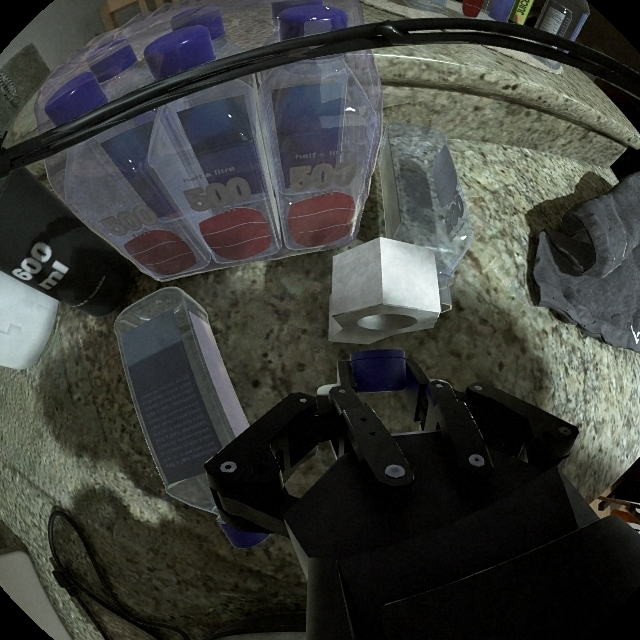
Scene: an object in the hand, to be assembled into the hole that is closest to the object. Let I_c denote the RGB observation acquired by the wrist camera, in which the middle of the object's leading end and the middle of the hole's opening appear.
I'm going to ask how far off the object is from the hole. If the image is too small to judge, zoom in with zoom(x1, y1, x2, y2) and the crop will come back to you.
zoom(300, 250, 450, 400)
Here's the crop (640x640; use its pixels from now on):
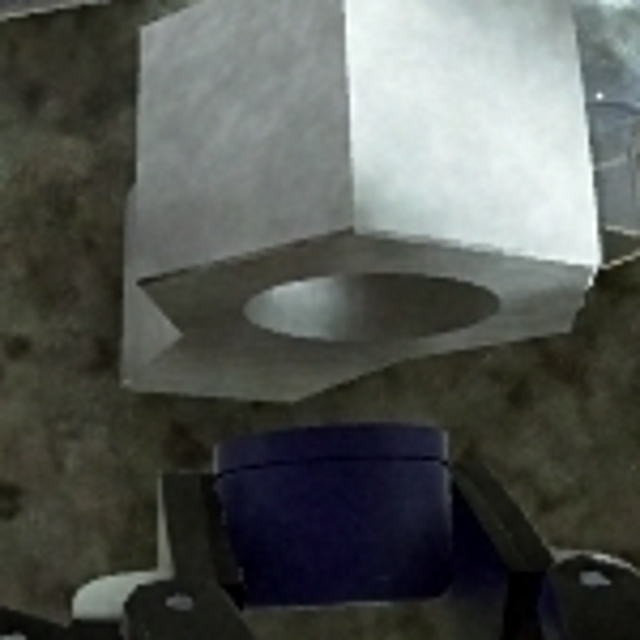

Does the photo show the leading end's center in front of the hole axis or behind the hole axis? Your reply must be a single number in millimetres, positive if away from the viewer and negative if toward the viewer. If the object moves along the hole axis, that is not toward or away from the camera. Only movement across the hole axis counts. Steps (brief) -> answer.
Leading end at (329, 443), hole at (372, 310)
Gap along the axis ≈ 15.7 mm
Pushed straight in, it lands at (329, 330)
Its miss has a component of 18.9 px away from the viewer
Scale that way ≈ 1.86 px/mm
Offset = 18.9 / 1.86 = 10.2 mm
Final answer: 10.2

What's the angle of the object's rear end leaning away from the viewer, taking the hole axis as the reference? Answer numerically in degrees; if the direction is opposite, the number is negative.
1
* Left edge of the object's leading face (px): (213, 450)
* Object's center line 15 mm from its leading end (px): (335, 554)
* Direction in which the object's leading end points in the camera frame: [-0.02, -0.96, 0.26]
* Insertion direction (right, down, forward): [0.04, -0.96, 0.26]
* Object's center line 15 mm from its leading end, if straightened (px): (329, 554)
